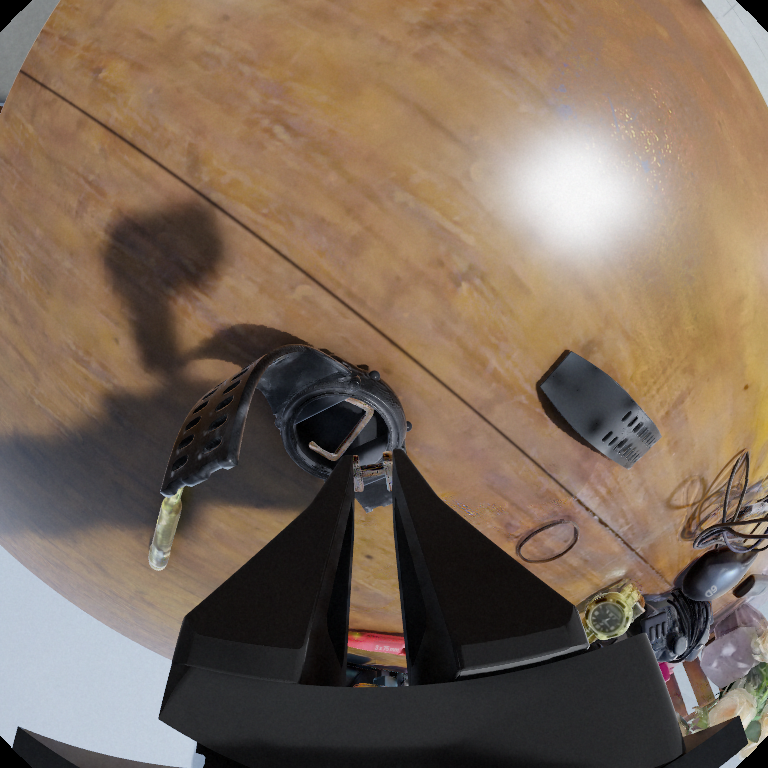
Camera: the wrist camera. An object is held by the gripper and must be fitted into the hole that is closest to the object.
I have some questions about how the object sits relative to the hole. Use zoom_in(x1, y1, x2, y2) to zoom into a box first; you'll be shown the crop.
zoom_in(240, 280, 530, 570)
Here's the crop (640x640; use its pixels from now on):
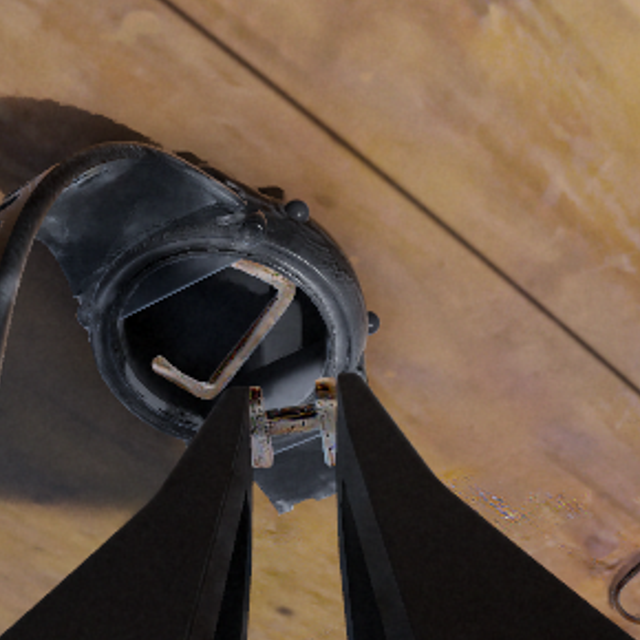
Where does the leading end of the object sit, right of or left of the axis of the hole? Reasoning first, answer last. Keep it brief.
Leading end at (293, 420), hole at (221, 350)
Gap along the axis ≈ 17.1 mm
Pushed straight in, it lands at (296, 351)
Its miss has a component of 75.4 px right
Scale that way ≈ 6.08 px/mm
Offset = 75.4 / 6.08 = 12.4 mm
Answer: Right
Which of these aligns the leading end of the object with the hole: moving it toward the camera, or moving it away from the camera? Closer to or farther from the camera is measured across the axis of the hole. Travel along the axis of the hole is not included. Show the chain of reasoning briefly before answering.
Leading end at (293, 420), hole at (221, 350)
Gap along the axis ≈ 17.1 mm
Pushed straight in, it lands at (296, 351)
Its miss has a component of 8.3 px toward the camera
Scale that way ≈ 4.84 px/mm
Offset = 8.3 / 4.84 = 1.7 mm
Answer: Away
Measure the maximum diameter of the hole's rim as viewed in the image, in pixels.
217
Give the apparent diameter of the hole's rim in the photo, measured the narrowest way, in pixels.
172
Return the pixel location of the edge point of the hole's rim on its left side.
(114, 336)
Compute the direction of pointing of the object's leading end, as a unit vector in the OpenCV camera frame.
[-0.03, -0.35, 0.94]
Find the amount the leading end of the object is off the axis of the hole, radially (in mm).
12.5
